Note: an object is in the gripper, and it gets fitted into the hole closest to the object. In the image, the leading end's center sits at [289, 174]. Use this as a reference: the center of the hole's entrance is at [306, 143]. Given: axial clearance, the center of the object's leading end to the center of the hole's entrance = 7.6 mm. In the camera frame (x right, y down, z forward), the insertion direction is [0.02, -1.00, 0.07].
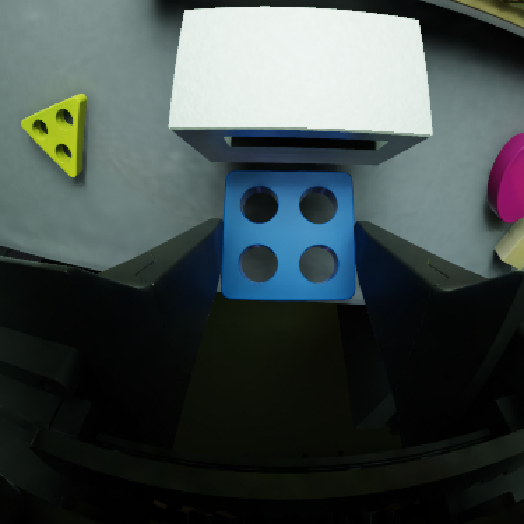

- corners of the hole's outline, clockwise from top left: [222, 136], [389, 141], [376, 150], [229, 146]
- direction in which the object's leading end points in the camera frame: [0.01, -0.97, 0.24]
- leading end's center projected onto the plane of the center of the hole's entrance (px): [289, 153]
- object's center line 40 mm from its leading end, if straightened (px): [287, 285]

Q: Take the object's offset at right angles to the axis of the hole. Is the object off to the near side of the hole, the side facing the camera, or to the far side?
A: far

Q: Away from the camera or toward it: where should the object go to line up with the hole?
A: Toward it

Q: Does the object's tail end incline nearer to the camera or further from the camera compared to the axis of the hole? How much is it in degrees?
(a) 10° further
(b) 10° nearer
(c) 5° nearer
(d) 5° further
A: b

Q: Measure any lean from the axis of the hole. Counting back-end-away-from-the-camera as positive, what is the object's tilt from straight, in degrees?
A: -10 degrees

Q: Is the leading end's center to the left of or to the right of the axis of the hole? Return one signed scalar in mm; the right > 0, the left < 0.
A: -5.5

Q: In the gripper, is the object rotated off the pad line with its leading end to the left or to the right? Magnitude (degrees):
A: 0°

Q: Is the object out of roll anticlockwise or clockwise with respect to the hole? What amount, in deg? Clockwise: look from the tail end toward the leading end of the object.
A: anticlockwise, 1°
